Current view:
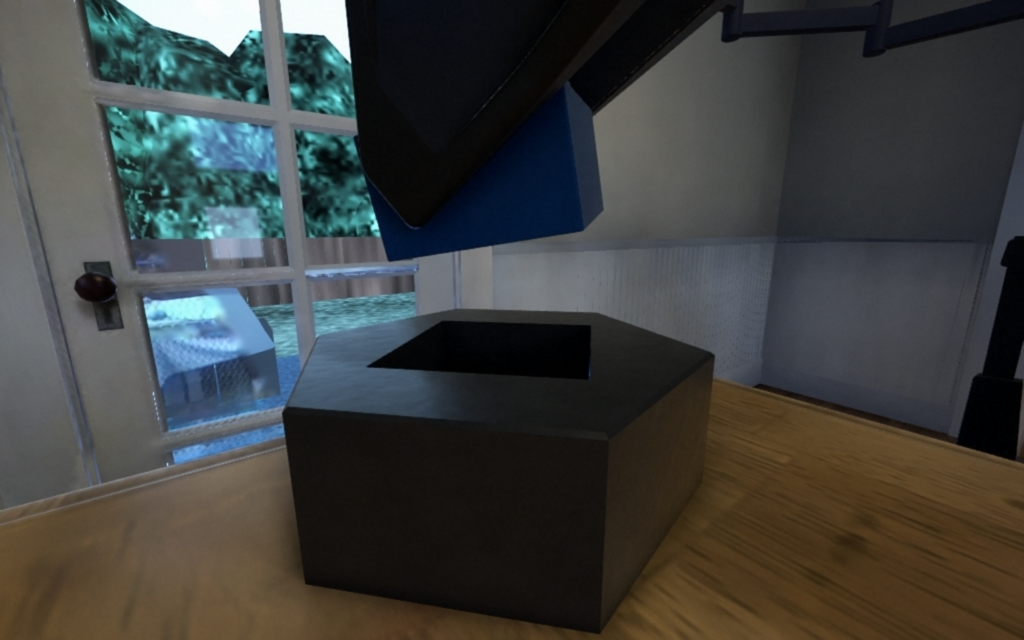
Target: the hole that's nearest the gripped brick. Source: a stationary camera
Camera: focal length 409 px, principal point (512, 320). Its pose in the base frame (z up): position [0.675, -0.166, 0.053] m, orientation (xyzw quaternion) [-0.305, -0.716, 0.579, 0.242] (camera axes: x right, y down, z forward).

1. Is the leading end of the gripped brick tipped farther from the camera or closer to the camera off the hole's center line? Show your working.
If it were straight, the gripped brick would be seen about 90° from end-on
It's seen about 85° from end-on
Its rear end leans 90 - 85 = 5° closer to the camera, so its leading end points farther from the camera
Final answer: farther

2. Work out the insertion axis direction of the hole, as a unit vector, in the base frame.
[0.00, 0.00, -1.00]

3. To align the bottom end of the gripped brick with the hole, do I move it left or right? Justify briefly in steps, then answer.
Leading end at (508, 233), hole at (497, 342)
Gap along the axis ≈ 21.2 mm
Pushed straight in, it lands at (509, 343)
Its miss has a component of 11.7 px right
Scale that way ≈ 5.08 px/mm
Offset = 11.7 / 5.08 = 2.3 mm
Final answer: left

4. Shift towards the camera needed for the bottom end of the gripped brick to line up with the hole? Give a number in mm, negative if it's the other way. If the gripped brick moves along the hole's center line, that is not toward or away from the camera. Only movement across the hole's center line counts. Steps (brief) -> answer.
Leading end at (508, 233), hole at (497, 342)
Gap along the axis ≈ 21.2 mm
Pushed straight in, it lands at (509, 343)
Its miss has a component of 1.2 px closer to the camera
Scale that way ≈ 1.35 px/mm
Offset = 1.2 / 1.35 = 0.9 mm
Final answer: -0.9

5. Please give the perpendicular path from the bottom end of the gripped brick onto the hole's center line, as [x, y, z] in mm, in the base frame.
[1.0, -2.2, 0.0]

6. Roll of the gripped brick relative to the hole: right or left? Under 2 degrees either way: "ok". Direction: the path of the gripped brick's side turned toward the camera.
left

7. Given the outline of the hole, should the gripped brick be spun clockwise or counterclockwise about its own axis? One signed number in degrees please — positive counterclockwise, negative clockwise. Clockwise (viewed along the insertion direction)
7

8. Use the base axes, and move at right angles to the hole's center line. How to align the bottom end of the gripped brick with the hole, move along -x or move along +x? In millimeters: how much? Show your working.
Move right ≈ -2.3 mm, along [-0.71, 0.70, 0.00]
Move farther from the camera ≈ 0.9 mm, along [-0.70, -0.71, 0.00]
x: -2.3 × -0.71 + 0.9 × -0.7 = 1.0 mm
Final answer: +x, 1.0 mm

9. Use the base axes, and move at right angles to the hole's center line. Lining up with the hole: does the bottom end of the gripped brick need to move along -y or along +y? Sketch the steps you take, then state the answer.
Move right ≈ -2.3 mm, along [-0.71, 0.70, 0.00]
Move farther from the camera ≈ 0.9 mm, along [-0.70, -0.71, 0.00]
y: -2.3 × 0.7 + 0.9 × -0.71 = -2.2 mm
Final answer: -y

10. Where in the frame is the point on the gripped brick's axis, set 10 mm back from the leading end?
(498, 177)

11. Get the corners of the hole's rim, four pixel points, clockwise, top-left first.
(365, 367), (442, 320), (591, 325), (591, 380)

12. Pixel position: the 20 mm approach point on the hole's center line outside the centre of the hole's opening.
(496, 239)

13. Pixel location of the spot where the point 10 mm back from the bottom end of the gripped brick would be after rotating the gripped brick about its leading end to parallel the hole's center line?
(508, 176)

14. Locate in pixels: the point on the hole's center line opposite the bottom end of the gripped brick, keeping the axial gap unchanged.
(496, 233)
